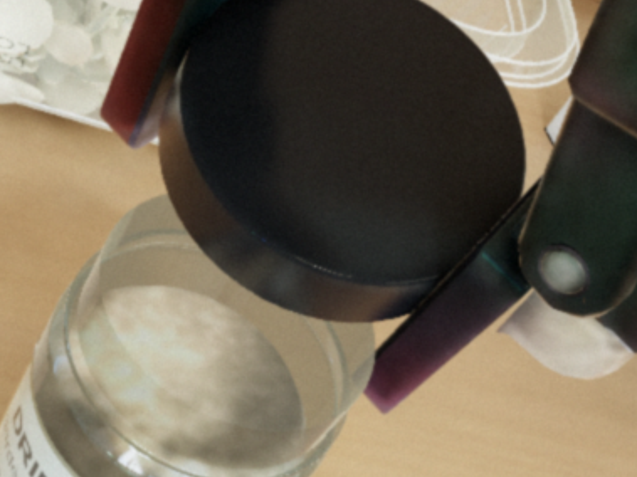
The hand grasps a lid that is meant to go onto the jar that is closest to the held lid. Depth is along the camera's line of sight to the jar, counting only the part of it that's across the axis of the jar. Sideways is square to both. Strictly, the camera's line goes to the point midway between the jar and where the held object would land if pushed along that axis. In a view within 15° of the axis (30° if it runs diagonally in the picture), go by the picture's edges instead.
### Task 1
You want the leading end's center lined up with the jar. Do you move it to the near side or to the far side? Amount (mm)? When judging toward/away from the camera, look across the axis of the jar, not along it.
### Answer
Near side, 19.6 mm

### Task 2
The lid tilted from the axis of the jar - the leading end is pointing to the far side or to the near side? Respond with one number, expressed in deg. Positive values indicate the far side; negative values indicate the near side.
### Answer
15

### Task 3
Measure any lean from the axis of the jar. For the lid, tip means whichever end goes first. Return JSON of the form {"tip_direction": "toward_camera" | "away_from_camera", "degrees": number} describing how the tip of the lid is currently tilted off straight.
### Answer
{"tip_direction": "away_from_camera", "degrees": 15}
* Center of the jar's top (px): (241, 303)
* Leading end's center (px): (327, 165)
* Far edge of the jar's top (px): (295, 220)
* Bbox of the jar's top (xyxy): [99, 191, 375, 430]
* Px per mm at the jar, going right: 8.4
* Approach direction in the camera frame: [-0.34, 0.56, 0.75]
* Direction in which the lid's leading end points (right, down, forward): [-0.23, 0.38, 0.90]
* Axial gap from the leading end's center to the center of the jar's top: 8.8 mm
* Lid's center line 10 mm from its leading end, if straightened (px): (364, 108)
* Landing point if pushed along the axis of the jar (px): (297, 211)
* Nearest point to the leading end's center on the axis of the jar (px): (272, 257)
